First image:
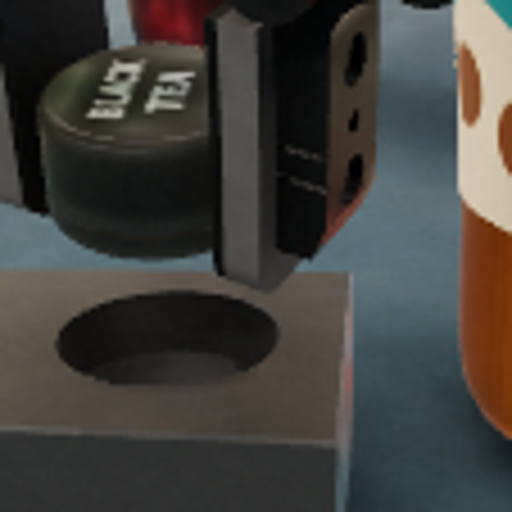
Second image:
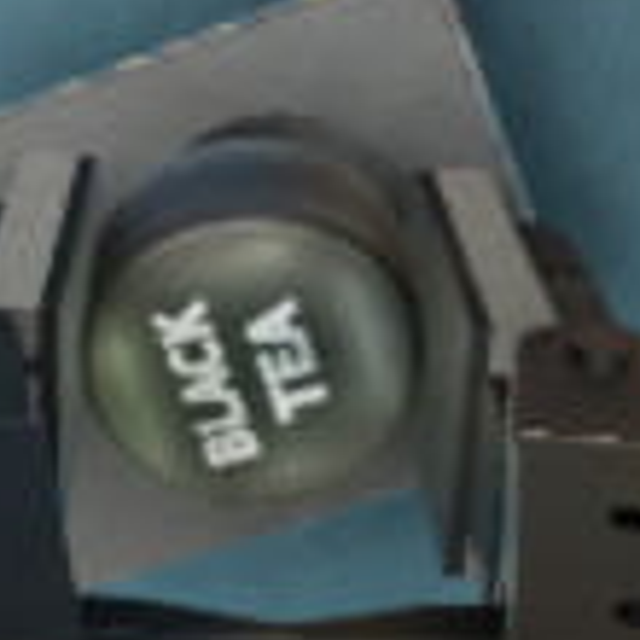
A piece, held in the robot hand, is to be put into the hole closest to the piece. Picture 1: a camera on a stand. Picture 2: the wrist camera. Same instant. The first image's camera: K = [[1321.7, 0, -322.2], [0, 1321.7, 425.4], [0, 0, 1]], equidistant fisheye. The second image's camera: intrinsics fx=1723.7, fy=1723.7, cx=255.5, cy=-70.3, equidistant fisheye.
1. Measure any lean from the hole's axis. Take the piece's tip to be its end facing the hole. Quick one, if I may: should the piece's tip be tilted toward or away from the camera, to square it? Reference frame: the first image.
Toward

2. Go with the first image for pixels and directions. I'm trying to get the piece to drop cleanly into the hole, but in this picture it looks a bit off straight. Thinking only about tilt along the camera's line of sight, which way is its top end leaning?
Toward the camera

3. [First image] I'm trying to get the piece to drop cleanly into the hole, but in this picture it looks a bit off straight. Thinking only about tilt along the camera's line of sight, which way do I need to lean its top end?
Away from the camera

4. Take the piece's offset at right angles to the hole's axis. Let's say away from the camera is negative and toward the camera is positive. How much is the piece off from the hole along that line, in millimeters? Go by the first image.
-1.8 mm
